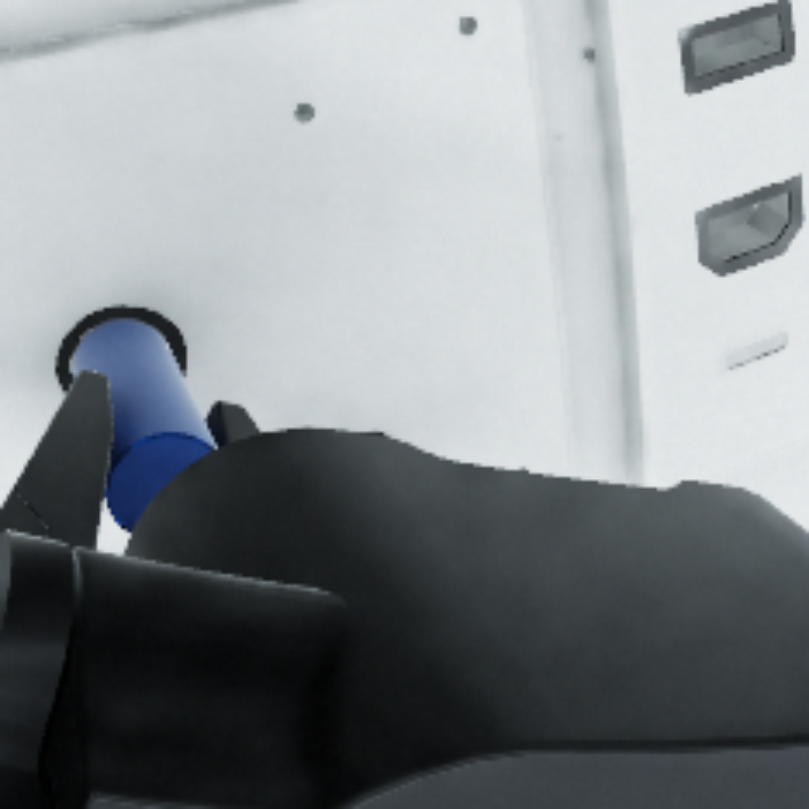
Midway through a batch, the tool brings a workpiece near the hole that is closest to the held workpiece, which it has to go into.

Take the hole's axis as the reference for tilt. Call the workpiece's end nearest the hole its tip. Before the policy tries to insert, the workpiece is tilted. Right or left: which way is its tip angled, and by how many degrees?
Left, 3 degrees
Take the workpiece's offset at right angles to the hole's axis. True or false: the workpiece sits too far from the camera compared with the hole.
False
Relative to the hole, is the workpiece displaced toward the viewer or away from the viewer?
Toward the viewer
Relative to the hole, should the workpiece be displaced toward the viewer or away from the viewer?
Away from the viewer
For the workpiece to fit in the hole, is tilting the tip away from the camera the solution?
No
